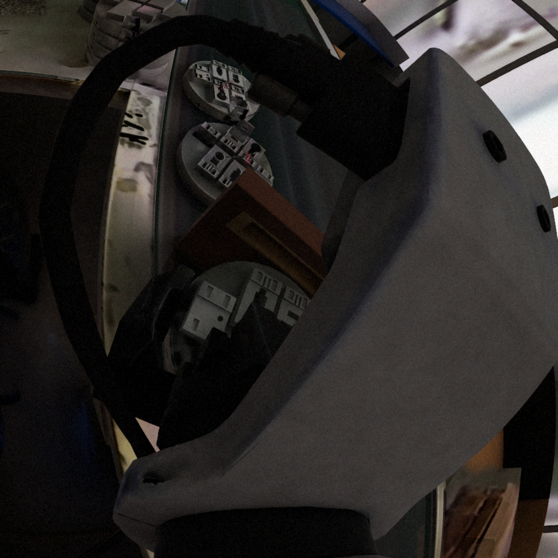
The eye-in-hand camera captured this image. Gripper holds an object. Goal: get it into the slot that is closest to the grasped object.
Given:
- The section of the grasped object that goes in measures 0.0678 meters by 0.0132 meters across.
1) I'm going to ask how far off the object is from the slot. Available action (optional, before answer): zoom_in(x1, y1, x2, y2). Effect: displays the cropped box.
zoom_in(180, 180, 340, 340)
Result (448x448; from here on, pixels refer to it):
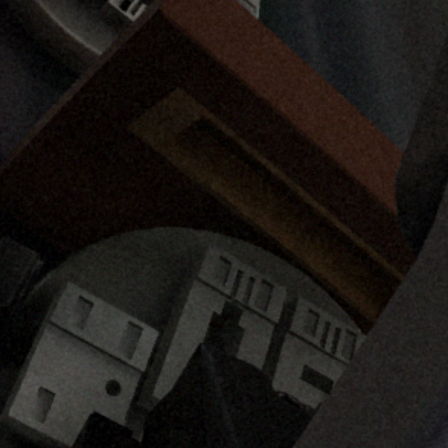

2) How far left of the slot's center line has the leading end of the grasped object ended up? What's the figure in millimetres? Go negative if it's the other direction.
2

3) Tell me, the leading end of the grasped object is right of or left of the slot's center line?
Left

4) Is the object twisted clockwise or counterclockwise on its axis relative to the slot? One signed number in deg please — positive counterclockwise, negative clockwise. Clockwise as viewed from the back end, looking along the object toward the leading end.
7

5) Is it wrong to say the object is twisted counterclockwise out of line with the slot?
No

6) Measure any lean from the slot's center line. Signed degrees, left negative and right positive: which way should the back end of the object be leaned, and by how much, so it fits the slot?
-4°

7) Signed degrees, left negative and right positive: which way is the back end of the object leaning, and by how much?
+4°

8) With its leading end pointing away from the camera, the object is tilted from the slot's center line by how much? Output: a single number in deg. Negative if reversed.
2

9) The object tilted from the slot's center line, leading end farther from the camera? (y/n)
Yes

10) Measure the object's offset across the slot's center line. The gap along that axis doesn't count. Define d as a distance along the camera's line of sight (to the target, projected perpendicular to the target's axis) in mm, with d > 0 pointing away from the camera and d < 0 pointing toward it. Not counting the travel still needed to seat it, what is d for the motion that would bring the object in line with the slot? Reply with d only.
-15

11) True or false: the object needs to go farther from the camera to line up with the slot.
False

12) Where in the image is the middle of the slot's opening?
[298, 226]

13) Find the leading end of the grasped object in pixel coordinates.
[271, 270]

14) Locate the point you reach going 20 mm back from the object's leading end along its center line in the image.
[250, 337]

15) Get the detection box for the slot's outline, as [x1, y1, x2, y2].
[159, 114, 425, 319]

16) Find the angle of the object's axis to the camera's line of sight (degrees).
55°

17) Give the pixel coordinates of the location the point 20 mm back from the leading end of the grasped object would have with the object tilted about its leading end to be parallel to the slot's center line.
[245, 337]

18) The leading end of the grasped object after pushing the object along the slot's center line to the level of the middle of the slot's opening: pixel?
[277, 256]

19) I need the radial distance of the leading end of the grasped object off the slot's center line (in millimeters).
15 mm
